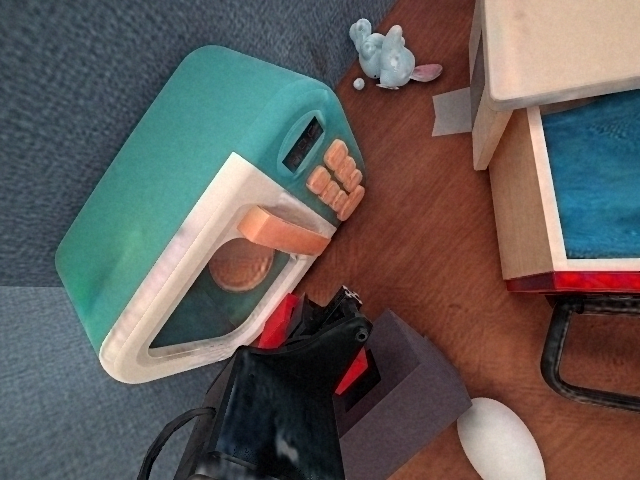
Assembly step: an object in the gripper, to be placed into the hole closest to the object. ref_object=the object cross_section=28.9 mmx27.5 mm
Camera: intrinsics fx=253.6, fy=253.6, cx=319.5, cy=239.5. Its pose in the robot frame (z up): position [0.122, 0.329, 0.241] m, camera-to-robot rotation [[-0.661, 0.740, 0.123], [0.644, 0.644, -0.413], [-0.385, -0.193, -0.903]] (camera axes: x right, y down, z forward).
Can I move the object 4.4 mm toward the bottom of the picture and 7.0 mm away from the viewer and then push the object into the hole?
Not yet. That move goes the wrong way. Tilt the object's rear end 8° toward the top of the picture, pivoting on its leading end. Turn it 8° anticlockwise, as seen from its rear end. Shift the object 4.4 mm toward the bottom of the picture and 7.0 mm toward the viewer. Then slide it straight in.
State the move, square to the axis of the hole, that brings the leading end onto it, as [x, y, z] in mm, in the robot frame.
[1.0, 4.6, 6.8]
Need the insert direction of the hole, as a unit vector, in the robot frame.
[0.00, 0.83, -0.56]
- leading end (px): (351, 363)
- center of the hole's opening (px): (358, 378)
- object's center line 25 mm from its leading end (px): (320, 346)
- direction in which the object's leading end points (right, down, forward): [0.82, 0.53, 0.21]
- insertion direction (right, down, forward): [0.75, 0.64, 0.17]
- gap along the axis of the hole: 5.7 mm
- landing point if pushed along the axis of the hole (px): (357, 368)
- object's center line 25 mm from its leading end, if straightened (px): (322, 341)
